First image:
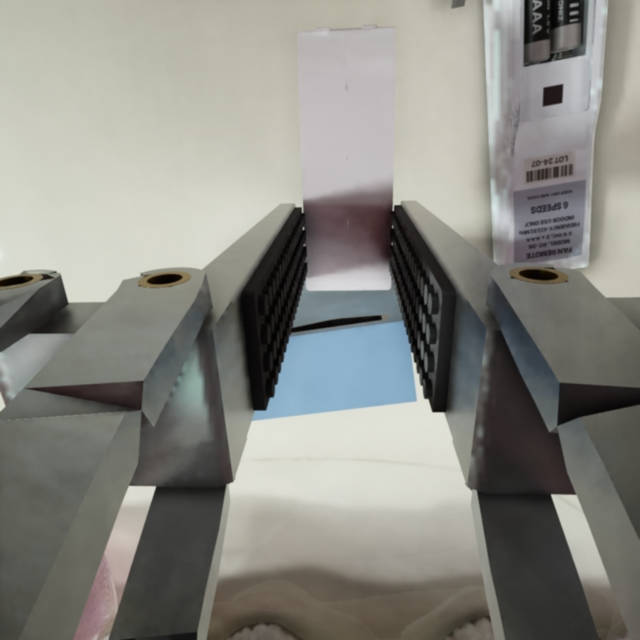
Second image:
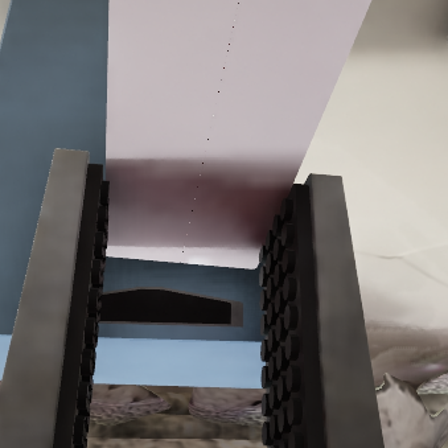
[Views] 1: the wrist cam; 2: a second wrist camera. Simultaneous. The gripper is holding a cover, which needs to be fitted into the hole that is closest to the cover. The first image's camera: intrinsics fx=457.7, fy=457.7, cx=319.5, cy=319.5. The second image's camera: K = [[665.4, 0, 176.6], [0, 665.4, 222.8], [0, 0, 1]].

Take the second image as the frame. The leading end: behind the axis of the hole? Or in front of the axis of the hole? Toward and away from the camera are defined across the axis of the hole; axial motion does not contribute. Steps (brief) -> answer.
The second image: leading end at x=180, y=257, hole at x=150, y=305
The first image: leading end at x=348, y=289, hole at x=334, y=322
Let g be the gap along the axis, d the offset away from the second image's camera, and s the offset to the right in the second image
s ≈ 6.2 mm
In the second image it looks 6.7 mm out along the axis: 0.4 g + 0.91 d - 0.06 s = 6.7
In the first image it looks 9.1 mm out along the axis: 0.93 g + 0.36 d + 0.03 s = 9.1
Solving: g = 7.9 mm, d = 4.3 mm
So: behind
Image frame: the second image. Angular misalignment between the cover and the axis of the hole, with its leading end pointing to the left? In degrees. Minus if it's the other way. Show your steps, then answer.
Leading end at x=180, y=257
30 mm back along its center line: x=205, y=138
If it were straight, that would be at x=170, y=150
The difference has a component of 36.6 px to the right
At about 7.76 px/mm, that's 36.6 / 7.76 = 4.7 mm
Its tail end leans asin(4.7 / 30) = 9° that way, so its leading end points to the left
So: +9
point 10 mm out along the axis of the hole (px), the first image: x=329, y=291
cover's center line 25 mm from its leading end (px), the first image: x=347, y=204
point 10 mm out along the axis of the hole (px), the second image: x=145, y=280
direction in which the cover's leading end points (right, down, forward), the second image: [-0.10, 0.56, 0.82]
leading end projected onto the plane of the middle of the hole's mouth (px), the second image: x=182, y=278
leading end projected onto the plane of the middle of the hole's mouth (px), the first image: x=352, y=314
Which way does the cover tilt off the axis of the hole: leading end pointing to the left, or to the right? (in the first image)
left
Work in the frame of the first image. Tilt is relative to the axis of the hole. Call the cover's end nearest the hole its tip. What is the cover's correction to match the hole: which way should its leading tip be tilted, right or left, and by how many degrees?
Right, 9 degrees
